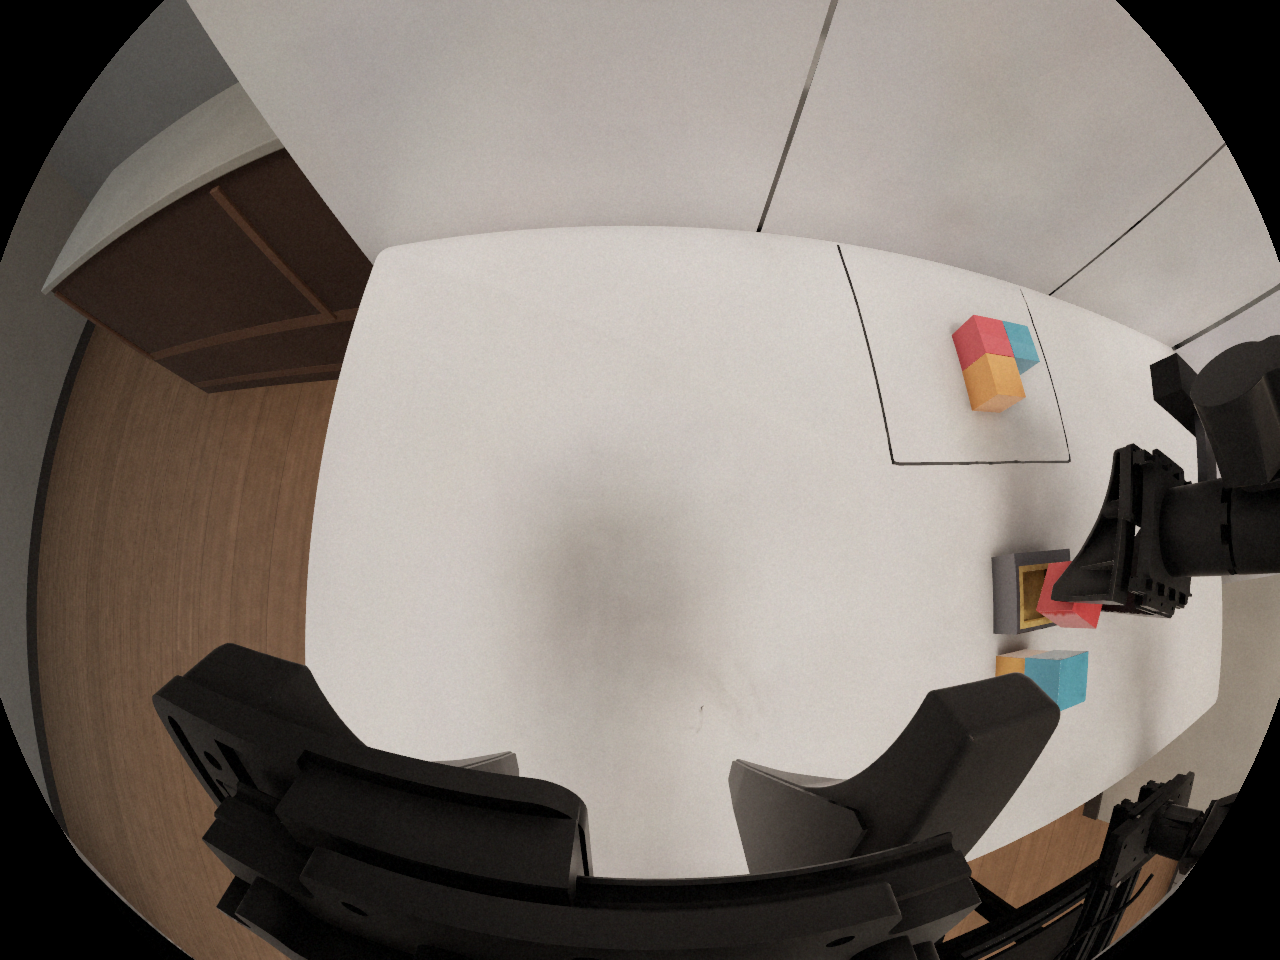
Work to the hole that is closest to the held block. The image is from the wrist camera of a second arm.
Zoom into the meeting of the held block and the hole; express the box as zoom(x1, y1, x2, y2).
zoom(990, 550, 1090, 650)
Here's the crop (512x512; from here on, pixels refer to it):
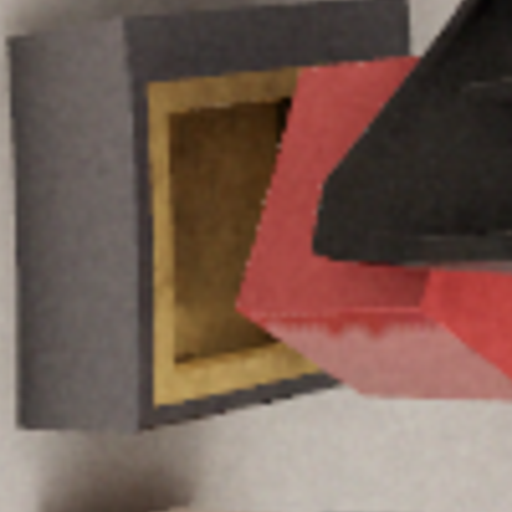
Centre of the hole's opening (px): x=250, y=229
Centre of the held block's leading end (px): x=334, y=235
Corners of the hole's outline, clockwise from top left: x=166, y=110, x=317, y=92, x=325, y=341, x=173, y=373
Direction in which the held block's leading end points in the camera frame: [0.00, 0.21, 0.98]
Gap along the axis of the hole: 20.0 mm
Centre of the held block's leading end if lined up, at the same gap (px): x=334, y=222
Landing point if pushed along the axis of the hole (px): x=250, y=241
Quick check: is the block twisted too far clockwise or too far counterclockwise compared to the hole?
clockwise
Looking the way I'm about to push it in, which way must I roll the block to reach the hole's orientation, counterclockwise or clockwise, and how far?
Counterclockwise, 27°.
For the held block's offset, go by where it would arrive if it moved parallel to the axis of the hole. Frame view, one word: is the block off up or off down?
down
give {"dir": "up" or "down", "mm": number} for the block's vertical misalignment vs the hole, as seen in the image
{"dir": "down", "mm": 2.0}
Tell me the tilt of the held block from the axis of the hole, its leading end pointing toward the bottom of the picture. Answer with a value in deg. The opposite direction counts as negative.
-2
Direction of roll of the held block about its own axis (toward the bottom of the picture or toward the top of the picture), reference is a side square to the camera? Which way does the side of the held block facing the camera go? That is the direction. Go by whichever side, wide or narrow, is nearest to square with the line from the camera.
Up
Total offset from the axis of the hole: 2.0 mm
